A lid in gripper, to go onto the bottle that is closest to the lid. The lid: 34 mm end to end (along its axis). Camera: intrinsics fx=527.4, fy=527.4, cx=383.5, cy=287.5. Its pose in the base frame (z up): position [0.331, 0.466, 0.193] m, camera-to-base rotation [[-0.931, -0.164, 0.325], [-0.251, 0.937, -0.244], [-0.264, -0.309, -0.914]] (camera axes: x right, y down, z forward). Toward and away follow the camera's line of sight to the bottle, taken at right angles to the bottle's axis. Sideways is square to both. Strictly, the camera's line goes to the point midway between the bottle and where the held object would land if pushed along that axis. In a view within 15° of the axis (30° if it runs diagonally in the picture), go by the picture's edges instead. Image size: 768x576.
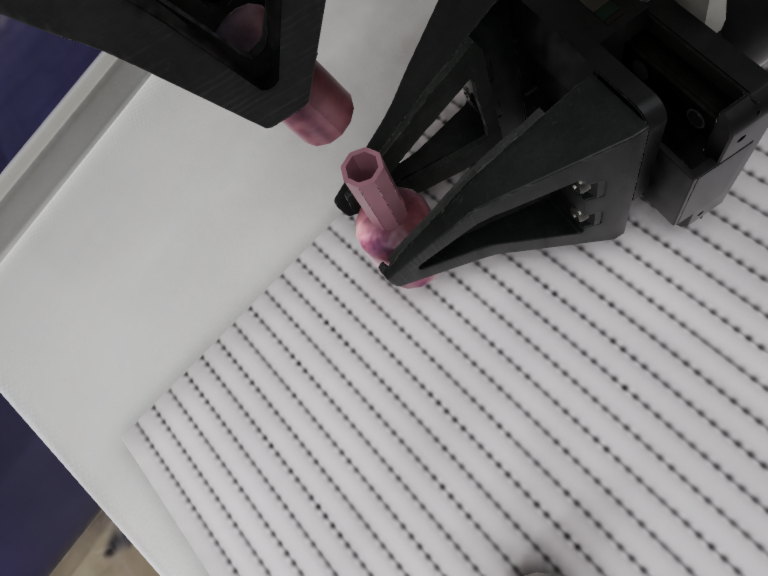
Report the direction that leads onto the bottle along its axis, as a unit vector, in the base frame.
[0.00, 0.00, -1.00]
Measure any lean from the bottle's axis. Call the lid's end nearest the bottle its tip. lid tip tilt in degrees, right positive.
11.2
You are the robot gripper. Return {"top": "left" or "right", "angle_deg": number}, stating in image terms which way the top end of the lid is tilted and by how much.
{"top": "left", "angle_deg": 11.2}
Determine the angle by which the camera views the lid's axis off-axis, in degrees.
42.8 degrees
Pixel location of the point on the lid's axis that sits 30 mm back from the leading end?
(249, 45)
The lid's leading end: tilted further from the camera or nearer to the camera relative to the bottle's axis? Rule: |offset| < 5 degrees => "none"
none
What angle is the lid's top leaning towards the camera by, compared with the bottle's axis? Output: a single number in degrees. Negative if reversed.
0.5
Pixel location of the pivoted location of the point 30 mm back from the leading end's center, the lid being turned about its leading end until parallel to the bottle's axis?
(272, 27)
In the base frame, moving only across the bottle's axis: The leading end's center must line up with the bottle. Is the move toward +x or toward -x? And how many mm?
-x, 5.8 mm
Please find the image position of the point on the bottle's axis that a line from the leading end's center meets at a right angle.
(342, 134)
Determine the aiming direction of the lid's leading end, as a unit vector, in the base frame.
[-0.14, -0.14, -0.98]
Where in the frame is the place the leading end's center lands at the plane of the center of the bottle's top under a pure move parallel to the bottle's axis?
(346, 150)
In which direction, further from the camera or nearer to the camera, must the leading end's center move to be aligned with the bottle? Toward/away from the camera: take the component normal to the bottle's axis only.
nearer
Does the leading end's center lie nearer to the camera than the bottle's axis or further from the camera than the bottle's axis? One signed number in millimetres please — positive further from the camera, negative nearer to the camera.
7.2
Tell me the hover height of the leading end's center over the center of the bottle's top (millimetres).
15.4 mm
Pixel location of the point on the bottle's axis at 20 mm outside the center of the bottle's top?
(336, 123)
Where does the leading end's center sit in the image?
(326, 117)
